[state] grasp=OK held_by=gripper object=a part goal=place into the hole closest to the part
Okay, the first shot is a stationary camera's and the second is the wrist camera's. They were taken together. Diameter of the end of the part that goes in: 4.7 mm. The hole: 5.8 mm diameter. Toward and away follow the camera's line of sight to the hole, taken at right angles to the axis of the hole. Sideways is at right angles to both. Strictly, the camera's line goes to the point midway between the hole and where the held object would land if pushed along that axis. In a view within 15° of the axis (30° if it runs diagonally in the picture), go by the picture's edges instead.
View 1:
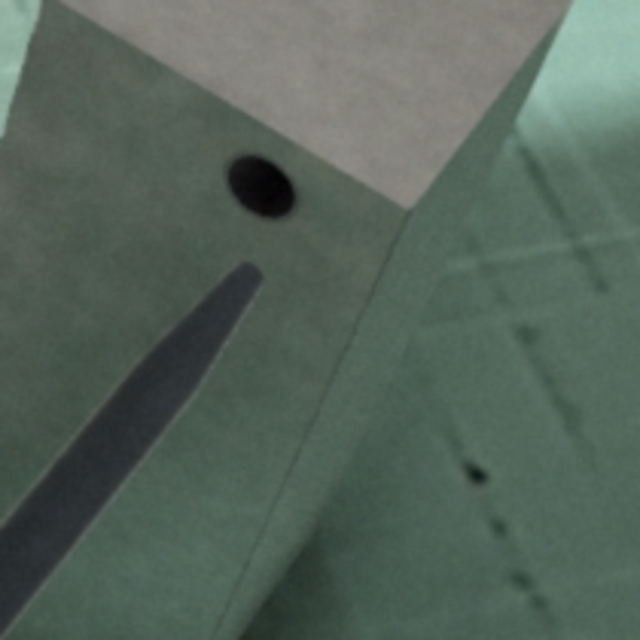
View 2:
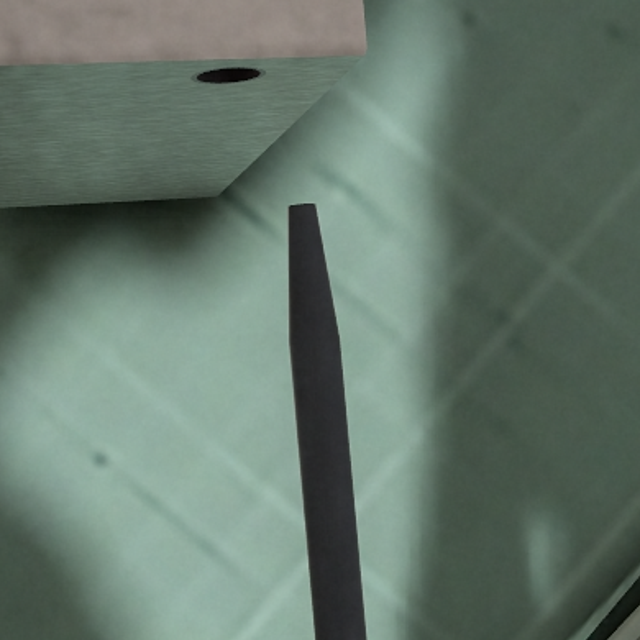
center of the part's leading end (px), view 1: [248, 275]
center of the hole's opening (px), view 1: [261, 187]
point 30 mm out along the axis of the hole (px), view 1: [54, 430]
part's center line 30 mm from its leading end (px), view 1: [24, 551]
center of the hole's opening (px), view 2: [228, 75]
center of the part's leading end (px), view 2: [301, 205]
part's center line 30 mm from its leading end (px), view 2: [332, 539]
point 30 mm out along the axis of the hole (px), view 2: [259, 406]
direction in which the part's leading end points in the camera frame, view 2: [-0.09, -0.99, -0.07]
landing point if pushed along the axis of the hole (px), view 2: [288, 61]
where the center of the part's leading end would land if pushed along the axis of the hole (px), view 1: [328, 178]
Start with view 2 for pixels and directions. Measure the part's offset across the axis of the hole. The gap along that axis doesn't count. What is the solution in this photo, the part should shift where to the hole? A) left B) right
A
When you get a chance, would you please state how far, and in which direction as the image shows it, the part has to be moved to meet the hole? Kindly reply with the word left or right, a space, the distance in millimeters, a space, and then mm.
left 5 mm
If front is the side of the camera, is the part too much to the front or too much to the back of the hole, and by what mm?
Too much to the front, 3 mm.
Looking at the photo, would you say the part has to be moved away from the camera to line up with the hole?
Yes
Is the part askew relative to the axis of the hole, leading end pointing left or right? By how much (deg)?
0°
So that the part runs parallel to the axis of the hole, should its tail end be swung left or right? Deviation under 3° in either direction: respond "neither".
neither
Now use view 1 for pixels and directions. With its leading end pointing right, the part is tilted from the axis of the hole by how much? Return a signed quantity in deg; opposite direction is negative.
0
